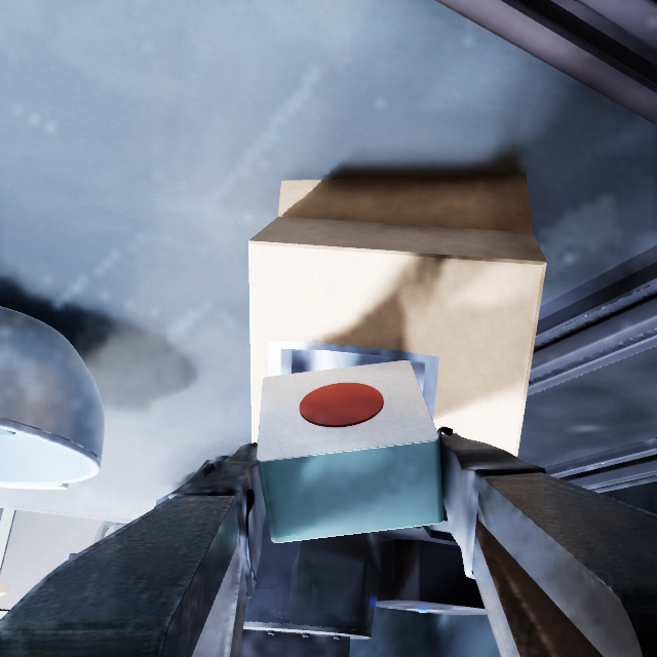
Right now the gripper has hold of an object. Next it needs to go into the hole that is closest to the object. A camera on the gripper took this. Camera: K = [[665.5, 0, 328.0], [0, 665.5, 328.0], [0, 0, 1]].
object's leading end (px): (340, 404)
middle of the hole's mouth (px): (350, 392)
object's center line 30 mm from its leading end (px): (349, 476)
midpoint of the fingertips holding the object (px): (348, 446)
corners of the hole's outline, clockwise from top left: (280, 346), (425, 359), (418, 438), (280, 422)
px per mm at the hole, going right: 3.9
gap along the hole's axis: 6.3 mm
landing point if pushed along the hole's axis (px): (344, 393)
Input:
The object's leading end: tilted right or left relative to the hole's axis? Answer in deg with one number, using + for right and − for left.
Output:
-13
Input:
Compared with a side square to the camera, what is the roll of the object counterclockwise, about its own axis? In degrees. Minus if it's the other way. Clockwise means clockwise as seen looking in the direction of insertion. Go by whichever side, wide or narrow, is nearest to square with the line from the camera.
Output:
-1
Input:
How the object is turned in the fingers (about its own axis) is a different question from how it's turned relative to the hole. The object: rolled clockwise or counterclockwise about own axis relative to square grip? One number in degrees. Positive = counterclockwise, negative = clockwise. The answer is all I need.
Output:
5
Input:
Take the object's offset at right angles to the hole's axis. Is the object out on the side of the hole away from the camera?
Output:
Yes
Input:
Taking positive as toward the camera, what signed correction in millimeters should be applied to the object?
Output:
+0.6 mm
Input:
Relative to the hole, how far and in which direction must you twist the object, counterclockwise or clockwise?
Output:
Twist it 8° clockwise.
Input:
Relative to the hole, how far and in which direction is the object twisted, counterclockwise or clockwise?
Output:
It's twisted 8° counterclockwise.
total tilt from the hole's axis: 13°
